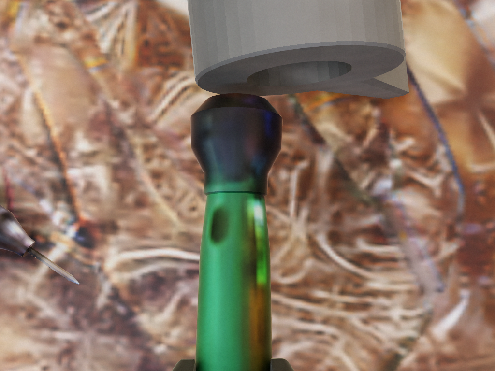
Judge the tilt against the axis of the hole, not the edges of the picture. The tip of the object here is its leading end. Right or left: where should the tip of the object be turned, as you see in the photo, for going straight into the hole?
left

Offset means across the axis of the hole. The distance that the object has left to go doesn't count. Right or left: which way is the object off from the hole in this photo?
It's off to the left.

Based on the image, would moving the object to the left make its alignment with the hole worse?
Yes

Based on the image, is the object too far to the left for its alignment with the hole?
Yes

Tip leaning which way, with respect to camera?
Away from the camera.

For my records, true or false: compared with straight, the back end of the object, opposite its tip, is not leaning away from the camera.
True
